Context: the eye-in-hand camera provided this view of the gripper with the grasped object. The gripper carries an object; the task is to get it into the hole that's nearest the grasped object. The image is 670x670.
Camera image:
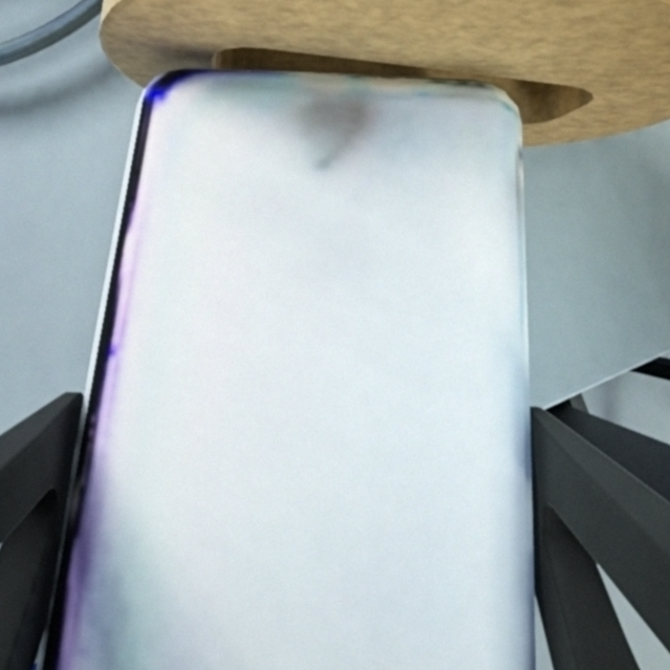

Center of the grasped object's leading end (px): [330, 92]
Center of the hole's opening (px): [397, 91]
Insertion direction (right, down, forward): [0.09, -0.99, 0.14]
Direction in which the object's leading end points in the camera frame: [0.08, -0.94, 0.33]
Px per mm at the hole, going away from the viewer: 1.4
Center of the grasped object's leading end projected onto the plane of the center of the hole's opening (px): [331, 81]
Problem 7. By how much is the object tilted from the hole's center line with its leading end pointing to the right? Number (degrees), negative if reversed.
-1
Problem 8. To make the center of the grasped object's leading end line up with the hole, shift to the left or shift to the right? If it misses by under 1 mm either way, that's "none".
Right
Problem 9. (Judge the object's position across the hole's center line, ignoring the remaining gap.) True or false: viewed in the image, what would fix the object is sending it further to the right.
True
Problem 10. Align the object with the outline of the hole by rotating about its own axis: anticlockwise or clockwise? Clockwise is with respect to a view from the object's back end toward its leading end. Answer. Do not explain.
Clockwise
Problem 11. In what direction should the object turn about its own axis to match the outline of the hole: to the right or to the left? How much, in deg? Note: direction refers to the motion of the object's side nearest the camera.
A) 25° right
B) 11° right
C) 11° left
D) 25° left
B
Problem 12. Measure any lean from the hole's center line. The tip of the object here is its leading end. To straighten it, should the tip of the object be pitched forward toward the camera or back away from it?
The tip should be pitched forward toward the camera.
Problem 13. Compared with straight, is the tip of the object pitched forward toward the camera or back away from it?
The tip is pitched back away from the camera.
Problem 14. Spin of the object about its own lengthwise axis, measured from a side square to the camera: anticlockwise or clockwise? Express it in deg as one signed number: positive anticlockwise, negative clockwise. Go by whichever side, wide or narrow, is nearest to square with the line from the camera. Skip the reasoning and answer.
+4
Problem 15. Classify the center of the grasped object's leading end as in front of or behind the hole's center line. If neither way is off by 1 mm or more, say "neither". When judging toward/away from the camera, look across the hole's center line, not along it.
In front
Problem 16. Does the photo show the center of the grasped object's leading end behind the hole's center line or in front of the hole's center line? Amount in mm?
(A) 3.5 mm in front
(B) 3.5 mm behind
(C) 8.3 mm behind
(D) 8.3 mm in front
A
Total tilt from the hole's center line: 12°
